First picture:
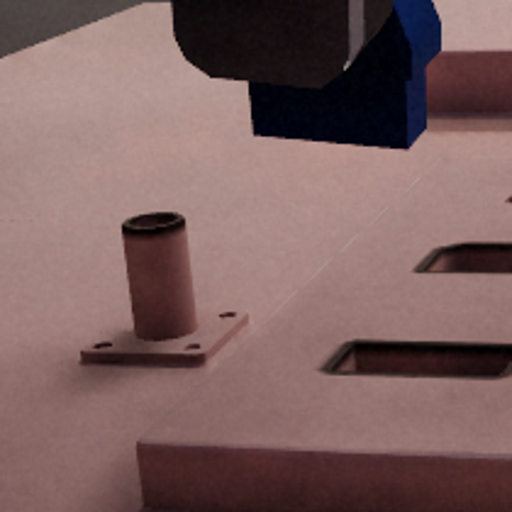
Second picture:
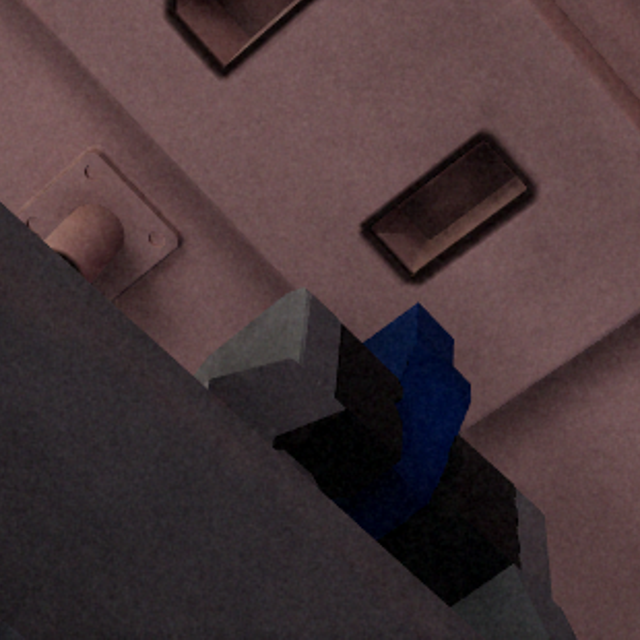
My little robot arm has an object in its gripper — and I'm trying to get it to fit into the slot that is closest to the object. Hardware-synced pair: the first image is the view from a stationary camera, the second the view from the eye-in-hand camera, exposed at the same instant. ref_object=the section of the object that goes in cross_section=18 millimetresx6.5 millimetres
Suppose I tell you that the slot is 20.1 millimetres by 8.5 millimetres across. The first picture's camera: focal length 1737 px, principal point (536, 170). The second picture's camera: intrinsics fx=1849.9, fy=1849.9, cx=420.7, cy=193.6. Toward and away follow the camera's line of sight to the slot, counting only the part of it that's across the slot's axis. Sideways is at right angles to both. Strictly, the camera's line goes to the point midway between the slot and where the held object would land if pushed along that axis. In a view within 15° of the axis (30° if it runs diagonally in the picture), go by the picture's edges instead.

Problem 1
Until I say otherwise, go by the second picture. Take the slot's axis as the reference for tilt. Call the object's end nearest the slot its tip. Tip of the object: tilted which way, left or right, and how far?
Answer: 10.5° to the left

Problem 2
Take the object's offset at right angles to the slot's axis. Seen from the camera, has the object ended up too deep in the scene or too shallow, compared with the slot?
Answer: Too deep

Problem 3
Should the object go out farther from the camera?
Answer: No

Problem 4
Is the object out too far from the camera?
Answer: Yes

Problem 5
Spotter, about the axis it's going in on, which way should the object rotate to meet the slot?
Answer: Counterclockwise
